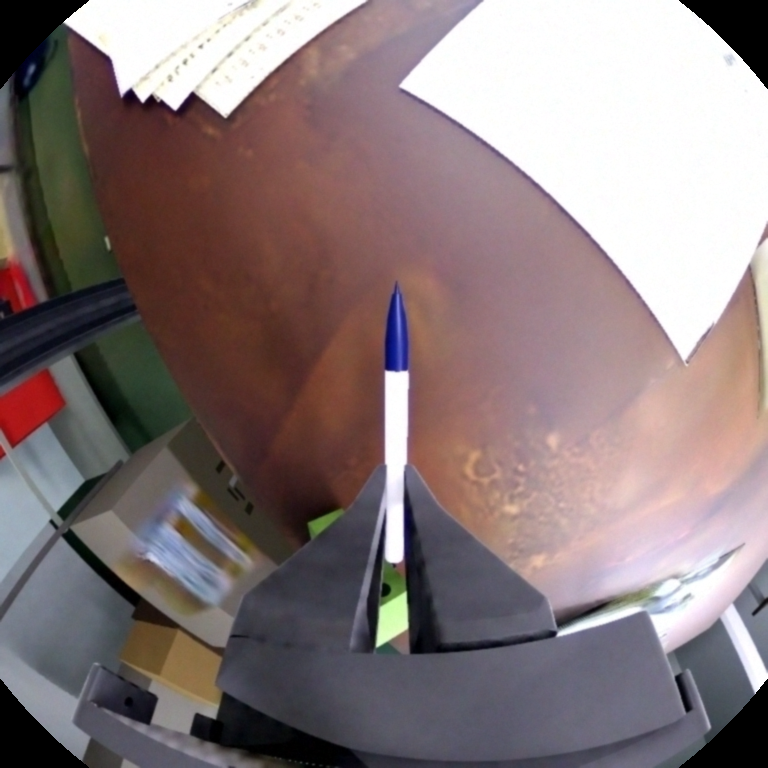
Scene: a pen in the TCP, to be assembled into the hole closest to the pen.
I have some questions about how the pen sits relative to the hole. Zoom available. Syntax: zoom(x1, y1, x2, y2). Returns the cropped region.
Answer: zoom(290, 480, 440, 630)
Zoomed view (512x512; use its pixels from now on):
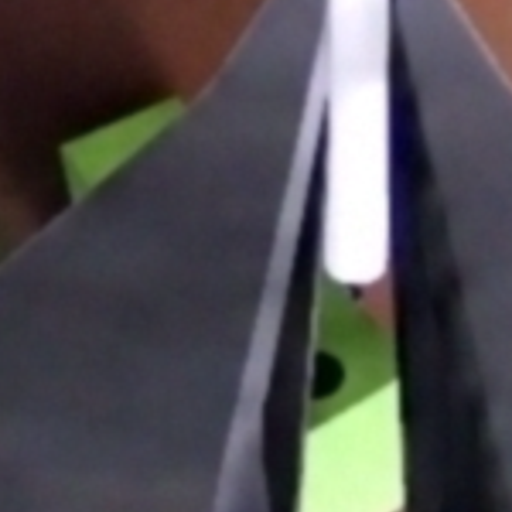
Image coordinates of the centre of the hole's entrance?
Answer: (314, 374)
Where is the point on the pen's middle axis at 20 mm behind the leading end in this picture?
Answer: (357, 138)
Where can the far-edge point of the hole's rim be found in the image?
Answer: (315, 350)
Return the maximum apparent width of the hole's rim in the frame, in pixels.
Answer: 60
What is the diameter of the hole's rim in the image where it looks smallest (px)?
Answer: 49
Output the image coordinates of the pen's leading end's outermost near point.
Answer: (355, 283)
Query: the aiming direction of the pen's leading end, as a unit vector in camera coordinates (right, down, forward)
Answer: [0.00, 0.97, 0.25]
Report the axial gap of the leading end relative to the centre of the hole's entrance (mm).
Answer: 29
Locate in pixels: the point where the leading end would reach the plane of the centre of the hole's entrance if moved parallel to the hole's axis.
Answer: (352, 375)
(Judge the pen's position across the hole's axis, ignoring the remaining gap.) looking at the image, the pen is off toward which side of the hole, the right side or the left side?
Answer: the right side
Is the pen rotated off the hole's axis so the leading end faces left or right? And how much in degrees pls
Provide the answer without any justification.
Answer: 0°
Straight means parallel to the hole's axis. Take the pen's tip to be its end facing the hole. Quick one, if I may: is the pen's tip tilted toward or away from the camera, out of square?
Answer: Toward
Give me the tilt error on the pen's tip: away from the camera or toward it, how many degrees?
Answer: Toward the camera, 11°
